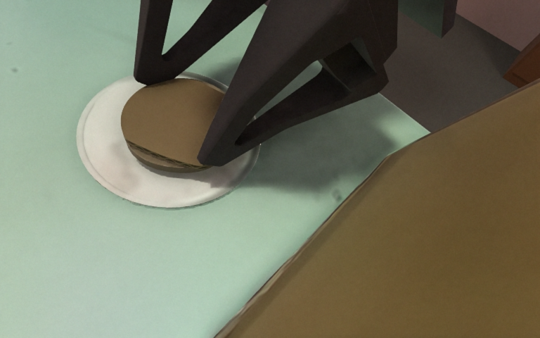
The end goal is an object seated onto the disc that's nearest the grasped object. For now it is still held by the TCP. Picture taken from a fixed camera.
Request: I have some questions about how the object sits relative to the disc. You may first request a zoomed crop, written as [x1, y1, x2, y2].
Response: [40, 10, 300, 270]
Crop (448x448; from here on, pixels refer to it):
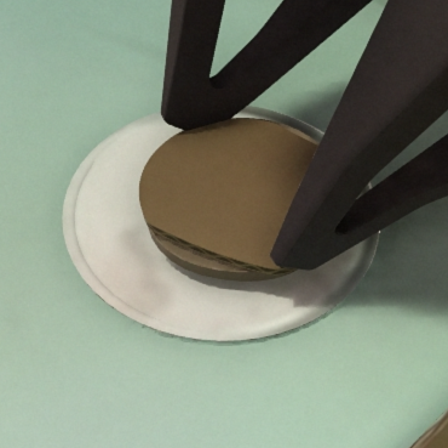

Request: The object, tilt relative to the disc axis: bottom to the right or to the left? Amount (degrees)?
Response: left, 1 degree

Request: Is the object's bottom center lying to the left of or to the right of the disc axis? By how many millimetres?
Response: right, 0.7 mm

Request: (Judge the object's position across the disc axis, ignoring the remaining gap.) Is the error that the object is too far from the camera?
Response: No

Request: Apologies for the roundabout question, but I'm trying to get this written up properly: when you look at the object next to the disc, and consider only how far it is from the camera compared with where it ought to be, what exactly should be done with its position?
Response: Move it farther from the camera
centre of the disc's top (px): [246, 186]
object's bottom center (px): [249, 194]
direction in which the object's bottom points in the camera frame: [-0.22, 0.54, 0.81]
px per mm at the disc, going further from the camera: 2.7
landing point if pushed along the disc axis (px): [249, 198]
